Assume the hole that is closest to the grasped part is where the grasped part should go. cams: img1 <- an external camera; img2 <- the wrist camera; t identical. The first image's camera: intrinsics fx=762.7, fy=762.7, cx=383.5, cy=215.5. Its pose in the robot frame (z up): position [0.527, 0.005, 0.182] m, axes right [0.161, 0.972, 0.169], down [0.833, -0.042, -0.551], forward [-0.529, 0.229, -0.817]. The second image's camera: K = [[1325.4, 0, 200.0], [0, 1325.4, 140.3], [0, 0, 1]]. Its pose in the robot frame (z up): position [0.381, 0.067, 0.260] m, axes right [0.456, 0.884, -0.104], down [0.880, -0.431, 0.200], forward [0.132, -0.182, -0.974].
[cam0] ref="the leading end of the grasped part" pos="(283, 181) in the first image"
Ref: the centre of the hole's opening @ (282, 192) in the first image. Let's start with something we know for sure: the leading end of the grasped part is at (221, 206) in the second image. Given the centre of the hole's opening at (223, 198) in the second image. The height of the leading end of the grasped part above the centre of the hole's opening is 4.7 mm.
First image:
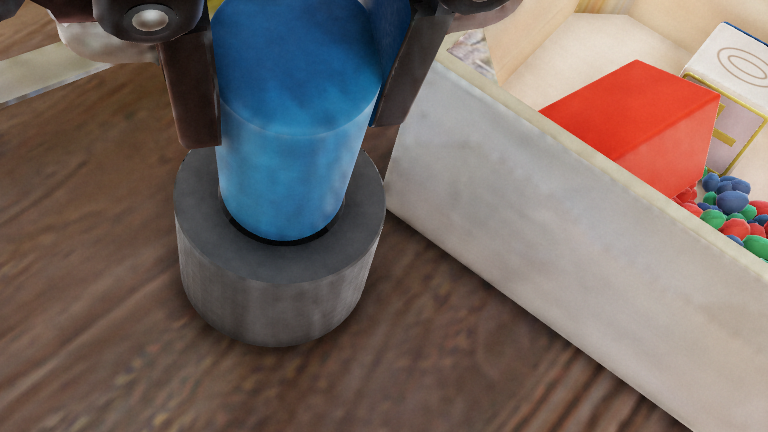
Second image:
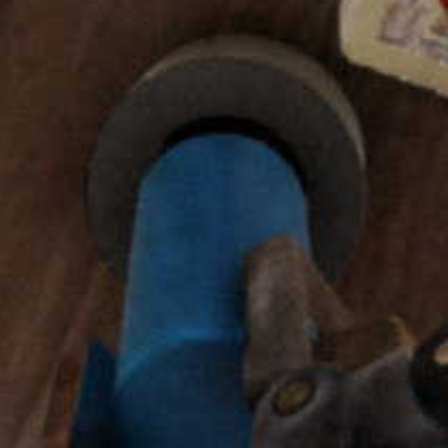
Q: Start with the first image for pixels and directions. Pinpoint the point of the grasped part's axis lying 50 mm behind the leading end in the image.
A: (294, 79)
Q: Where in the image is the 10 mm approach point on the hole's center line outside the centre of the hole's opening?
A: (285, 167)
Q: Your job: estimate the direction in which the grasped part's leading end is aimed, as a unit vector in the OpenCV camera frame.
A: [-0.16, 0.31, 0.94]
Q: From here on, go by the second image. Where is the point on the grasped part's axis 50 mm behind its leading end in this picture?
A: (220, 382)
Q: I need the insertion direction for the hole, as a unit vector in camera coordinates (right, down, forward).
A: [0.10, -0.20, 0.97]
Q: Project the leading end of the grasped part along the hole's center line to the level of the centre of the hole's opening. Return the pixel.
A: (223, 199)
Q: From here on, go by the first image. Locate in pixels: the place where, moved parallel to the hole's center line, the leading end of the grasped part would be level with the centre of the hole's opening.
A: (282, 193)
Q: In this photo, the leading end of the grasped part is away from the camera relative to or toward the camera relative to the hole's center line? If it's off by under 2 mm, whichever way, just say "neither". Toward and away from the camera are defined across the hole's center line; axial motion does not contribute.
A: neither
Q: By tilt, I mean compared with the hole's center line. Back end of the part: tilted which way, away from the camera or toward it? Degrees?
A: Toward the camera, 15.7°
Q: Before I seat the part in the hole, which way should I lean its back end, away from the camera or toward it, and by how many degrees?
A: Away from the camera, by 15.7 degrees.
